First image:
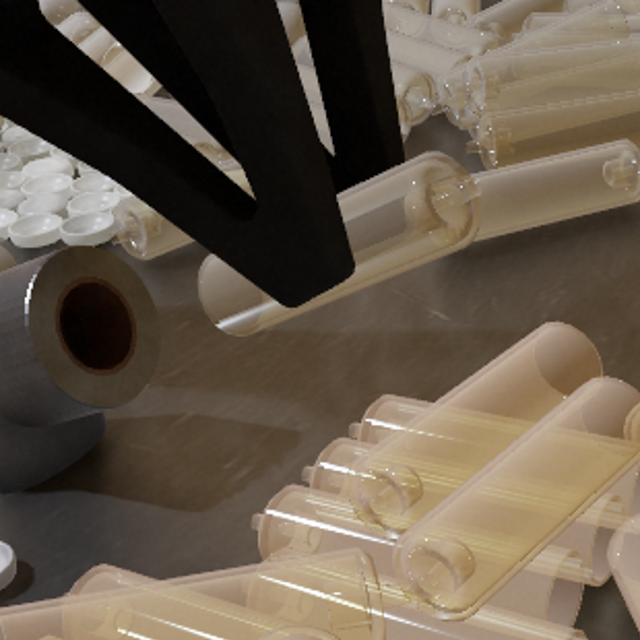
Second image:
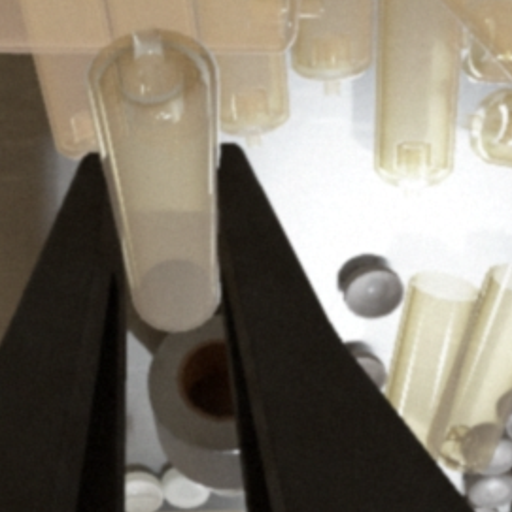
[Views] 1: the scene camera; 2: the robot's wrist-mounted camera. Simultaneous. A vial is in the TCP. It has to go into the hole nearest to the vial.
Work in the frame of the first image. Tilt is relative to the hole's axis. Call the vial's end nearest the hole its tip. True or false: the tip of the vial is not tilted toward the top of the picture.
True

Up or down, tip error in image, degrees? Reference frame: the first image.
Down 4°

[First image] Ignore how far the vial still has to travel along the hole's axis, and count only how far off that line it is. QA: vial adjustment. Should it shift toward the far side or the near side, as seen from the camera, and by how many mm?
Near side, 7.3 mm

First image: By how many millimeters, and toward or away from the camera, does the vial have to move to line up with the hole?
7.3 mm toward the camera.
